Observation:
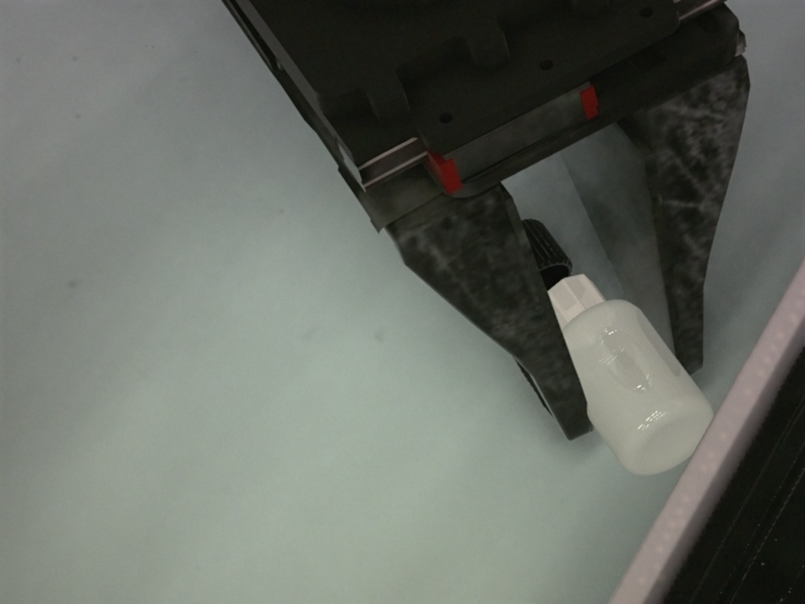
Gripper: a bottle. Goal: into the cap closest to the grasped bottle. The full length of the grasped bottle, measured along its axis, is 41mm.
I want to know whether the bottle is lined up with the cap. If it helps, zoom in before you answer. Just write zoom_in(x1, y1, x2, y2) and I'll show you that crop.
zoom_in(420, 150, 720, 450)
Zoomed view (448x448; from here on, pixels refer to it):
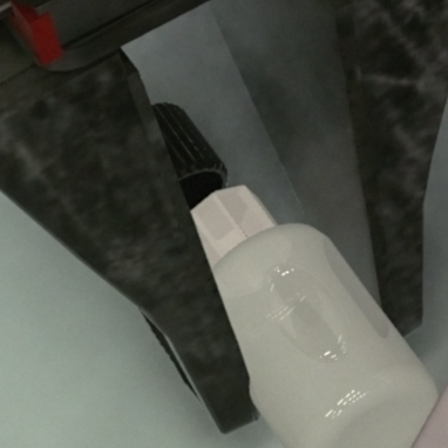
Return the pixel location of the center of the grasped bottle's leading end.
x=218, y=218
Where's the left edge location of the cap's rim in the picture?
x=138, y=233
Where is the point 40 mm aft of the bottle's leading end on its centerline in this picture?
x=372, y=430
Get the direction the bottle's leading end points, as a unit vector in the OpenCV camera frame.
[-0.46, -0.68, 0.57]
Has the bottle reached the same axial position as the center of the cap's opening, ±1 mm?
no
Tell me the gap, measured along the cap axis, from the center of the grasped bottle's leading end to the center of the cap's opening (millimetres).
8 mm
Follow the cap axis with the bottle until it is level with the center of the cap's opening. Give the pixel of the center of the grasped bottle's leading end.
x=185, y=171
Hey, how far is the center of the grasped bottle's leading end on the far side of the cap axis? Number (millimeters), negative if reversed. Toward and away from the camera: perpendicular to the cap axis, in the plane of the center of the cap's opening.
-8
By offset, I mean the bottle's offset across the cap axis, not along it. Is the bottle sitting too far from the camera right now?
No
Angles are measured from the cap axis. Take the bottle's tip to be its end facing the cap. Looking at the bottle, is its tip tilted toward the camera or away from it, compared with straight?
away
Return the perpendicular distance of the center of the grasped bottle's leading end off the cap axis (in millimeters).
9 mm
